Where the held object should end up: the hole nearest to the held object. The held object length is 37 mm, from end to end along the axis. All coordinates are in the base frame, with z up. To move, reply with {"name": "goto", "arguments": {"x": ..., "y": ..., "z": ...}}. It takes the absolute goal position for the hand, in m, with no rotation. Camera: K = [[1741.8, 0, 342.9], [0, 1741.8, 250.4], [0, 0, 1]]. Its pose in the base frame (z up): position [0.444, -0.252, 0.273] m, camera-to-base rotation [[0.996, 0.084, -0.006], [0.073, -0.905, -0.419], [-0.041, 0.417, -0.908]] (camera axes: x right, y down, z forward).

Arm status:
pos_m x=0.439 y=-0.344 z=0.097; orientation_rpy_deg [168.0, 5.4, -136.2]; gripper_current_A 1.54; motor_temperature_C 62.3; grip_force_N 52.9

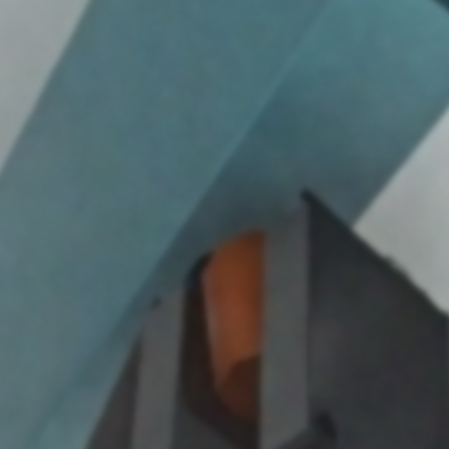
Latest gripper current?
1.54 A

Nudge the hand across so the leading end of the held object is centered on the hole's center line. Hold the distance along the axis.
{"name": "goto", "arguments": {"x": 0.438, "y": -0.349, "z": 0.093}}
